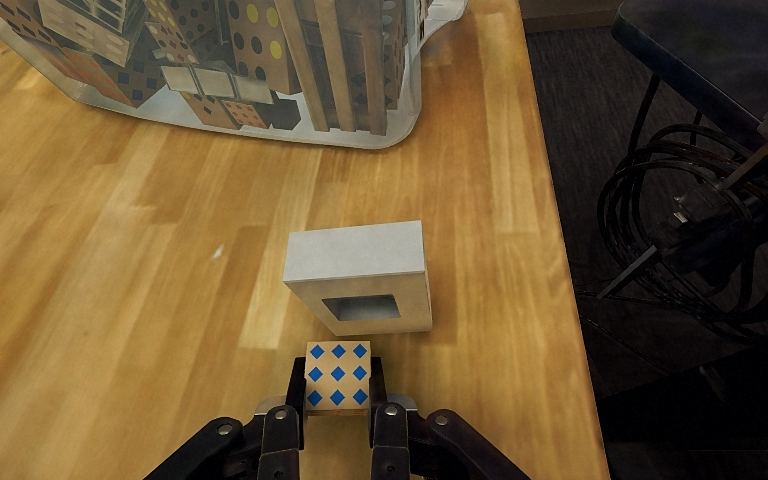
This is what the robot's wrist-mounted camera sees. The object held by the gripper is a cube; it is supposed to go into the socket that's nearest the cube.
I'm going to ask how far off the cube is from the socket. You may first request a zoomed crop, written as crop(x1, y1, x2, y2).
crop(250, 240, 460, 450)
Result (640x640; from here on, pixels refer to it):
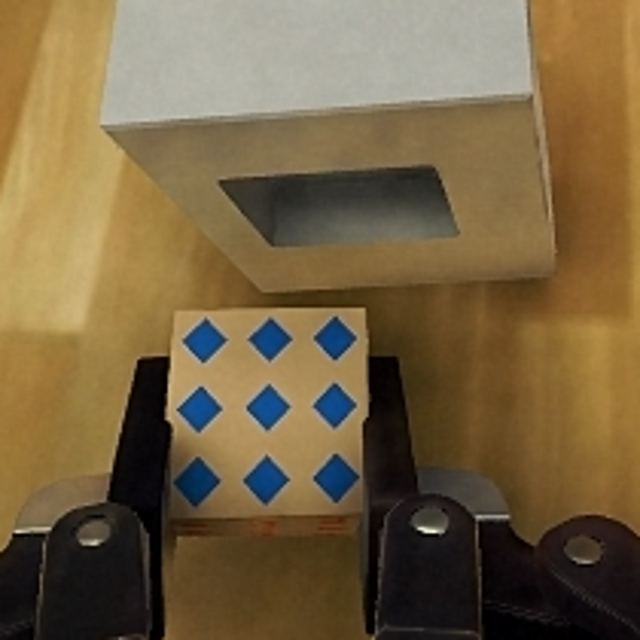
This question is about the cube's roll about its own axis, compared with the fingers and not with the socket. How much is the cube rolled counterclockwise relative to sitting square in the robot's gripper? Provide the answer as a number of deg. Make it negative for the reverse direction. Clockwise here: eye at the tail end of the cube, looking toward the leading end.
0
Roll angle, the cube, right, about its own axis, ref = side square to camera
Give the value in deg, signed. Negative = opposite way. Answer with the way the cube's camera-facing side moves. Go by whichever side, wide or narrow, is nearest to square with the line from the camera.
-1
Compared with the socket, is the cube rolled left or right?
Right
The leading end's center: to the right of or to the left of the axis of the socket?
Left
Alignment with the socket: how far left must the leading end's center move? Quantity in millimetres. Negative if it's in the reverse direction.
-11.2
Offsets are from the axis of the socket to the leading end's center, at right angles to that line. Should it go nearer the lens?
Yes
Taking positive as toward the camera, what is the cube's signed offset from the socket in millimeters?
-16.2 mm
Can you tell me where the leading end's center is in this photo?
[273, 326]
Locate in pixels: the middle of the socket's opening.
[346, 210]
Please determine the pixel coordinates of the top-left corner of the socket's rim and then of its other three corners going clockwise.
[213, 179], [435, 164], [461, 237], [271, 248]
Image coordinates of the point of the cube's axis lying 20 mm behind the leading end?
[266, 454]
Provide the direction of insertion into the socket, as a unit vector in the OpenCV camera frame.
[-0.01, -0.86, 0.51]
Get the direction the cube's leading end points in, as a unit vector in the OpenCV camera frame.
[-0.01, -0.86, 0.50]
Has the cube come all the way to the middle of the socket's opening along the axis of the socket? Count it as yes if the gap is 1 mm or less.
No
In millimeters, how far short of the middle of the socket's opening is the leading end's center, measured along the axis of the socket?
14.8 mm
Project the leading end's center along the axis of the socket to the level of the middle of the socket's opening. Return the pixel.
[278, 240]
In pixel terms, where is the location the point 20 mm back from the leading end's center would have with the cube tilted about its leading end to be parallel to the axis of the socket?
[266, 454]
